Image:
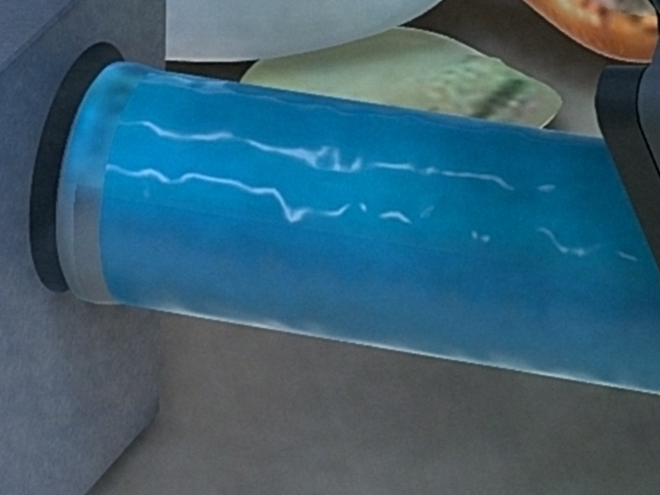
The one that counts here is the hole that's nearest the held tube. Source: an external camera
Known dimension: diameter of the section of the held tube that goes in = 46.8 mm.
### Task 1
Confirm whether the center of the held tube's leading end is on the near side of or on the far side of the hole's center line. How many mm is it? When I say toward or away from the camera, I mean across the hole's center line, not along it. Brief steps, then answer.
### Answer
Leading end at x=96, y=180, hole at x=81, y=167
Gap along the axis ≈ 2.9 mm
Pushed straight in, it lands at x=82, y=177
Its miss has a component of 2.1 px to the far side
Scale that way ≈ 1.88 px/mm
Offset = 2.1 / 1.88 = 1.1 mm
Answer: 1.1 mm to the far side

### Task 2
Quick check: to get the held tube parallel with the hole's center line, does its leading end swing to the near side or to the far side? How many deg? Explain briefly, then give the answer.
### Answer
Leading end at x=96, y=180
50 mm back along its center line: x=343, y=219
If it were straight, that would be at x=338, y=230
The difference has a component of 2.5 px to the far side
At about 1.65 px/mm, that's 2.5 / 1.65 = 1.5 mm
Its back end leans asin(1.5 / 50) = 2° that way, so its leading end points to the near side
Answer: 2° to the far side

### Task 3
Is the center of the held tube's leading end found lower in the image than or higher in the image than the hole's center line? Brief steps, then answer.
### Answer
Leading end at x=96, y=180, hole at x=81, y=167
Gap along the axis ≈ 2.9 mm
Pushed straight in, it lands at x=82, y=177
Its miss has a component of 9.5 px toward the bottom of the picture
Scale that way ≈ 5.21 px/mm
Offset = 9.5 / 5.21 = 1.8 mm
Answer: Lower
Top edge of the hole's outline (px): x=107, y=42
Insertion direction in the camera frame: [-0.92, -0.19, 0.35]
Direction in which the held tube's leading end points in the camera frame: [-0.94, -0.15, 0.32]
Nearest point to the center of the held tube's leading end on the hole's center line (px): x=95, y=170
